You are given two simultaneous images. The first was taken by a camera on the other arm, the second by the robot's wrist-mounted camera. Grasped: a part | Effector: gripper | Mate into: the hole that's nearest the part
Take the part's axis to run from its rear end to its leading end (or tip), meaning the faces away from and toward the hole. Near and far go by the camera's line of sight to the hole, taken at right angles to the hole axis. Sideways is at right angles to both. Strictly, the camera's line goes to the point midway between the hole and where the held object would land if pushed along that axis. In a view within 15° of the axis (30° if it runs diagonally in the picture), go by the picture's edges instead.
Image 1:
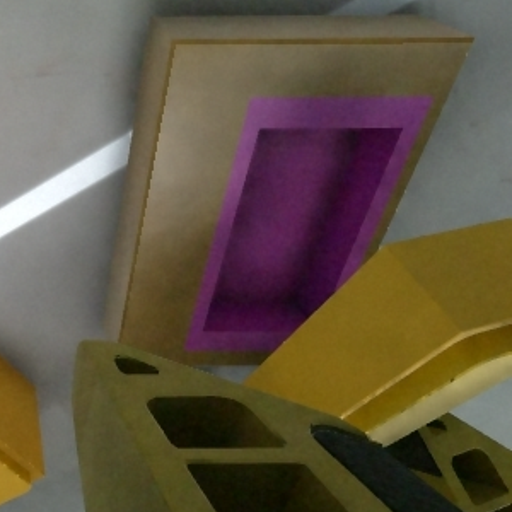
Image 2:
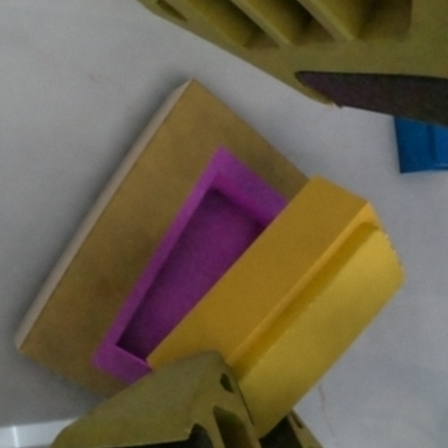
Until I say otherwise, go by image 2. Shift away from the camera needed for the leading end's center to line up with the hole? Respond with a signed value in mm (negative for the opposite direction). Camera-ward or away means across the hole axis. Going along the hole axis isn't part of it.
0

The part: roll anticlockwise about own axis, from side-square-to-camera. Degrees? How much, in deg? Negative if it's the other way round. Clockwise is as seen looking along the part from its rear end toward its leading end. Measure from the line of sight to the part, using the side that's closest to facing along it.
-0.3

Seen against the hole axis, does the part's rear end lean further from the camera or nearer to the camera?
further

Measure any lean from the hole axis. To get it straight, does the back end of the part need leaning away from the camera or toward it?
Toward the camera

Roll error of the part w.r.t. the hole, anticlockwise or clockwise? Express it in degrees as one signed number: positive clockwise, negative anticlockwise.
+3.7

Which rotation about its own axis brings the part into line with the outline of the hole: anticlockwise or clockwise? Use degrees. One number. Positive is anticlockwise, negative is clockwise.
+3.7

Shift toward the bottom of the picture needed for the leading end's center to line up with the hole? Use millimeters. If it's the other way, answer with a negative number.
0

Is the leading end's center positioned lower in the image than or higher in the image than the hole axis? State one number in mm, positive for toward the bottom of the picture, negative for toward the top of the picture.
0

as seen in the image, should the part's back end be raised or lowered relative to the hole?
it should be raised.
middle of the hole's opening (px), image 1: (291, 241)
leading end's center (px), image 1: (350, 317)
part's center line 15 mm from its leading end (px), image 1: (395, 375)
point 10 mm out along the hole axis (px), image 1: (308, 263)
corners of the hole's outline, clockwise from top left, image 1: (259, 128), (403, 127), (316, 331), (202, 331)
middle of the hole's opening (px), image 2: (208, 283)
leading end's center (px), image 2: (261, 294)
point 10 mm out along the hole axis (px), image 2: (223, 286)
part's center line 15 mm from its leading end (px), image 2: (295, 325)
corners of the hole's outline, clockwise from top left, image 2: (218, 170), (288, 227), (199, 392), (113, 347)
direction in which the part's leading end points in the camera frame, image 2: [-0.49, -0.41, 0.76]
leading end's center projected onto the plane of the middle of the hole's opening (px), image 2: (208, 284)
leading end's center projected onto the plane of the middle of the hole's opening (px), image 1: (292, 242)
